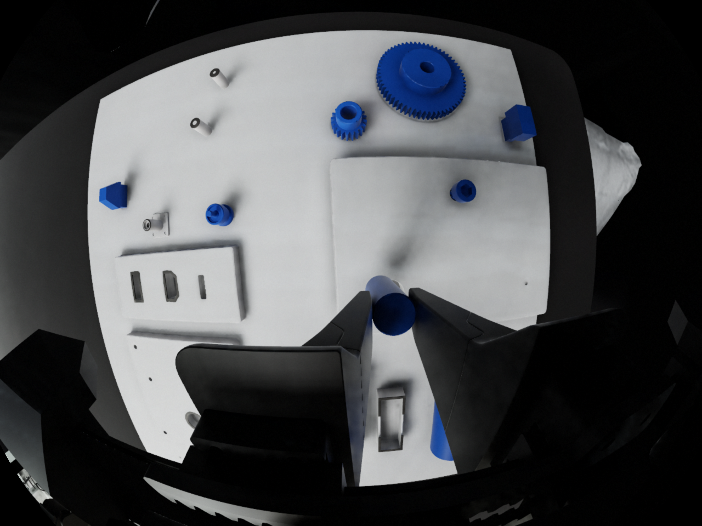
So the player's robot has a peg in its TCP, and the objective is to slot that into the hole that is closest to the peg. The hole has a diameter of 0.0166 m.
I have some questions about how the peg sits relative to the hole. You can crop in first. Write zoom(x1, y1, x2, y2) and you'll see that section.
zoom(330, 250, 430, 350)
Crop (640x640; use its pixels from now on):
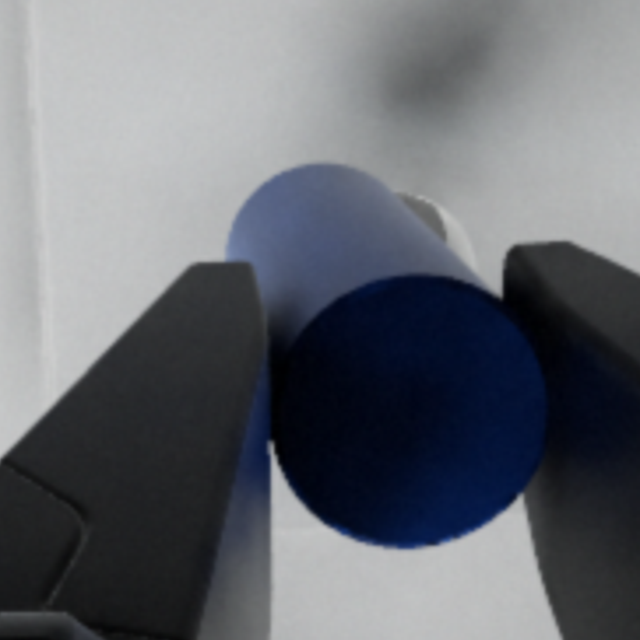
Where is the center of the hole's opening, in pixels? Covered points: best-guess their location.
[385, 282]
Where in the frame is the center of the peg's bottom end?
[321, 257]
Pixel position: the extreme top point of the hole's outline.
[387, 191]
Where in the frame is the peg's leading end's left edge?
[225, 258]
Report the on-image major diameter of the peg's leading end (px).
193 px
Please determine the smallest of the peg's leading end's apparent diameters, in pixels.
186 px
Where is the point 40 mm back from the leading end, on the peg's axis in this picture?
[390, 374]
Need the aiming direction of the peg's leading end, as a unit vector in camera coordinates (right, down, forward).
[0.00, -0.08, 1.00]
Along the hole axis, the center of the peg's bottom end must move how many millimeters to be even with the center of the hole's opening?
14 mm
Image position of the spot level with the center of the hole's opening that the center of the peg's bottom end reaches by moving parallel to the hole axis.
[305, 226]
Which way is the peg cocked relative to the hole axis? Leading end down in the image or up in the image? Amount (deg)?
Down, 1.5°
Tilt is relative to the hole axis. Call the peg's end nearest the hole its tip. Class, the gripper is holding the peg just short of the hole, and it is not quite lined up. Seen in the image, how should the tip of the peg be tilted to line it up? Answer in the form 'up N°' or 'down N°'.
up 1.5°
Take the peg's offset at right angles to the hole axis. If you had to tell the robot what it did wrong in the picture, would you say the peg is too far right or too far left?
I'd say it's too far left.
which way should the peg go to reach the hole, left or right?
right
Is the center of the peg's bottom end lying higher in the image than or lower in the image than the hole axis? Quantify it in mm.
Higher, 5 mm
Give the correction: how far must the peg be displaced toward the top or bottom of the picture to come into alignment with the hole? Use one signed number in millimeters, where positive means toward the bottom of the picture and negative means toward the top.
+5 mm
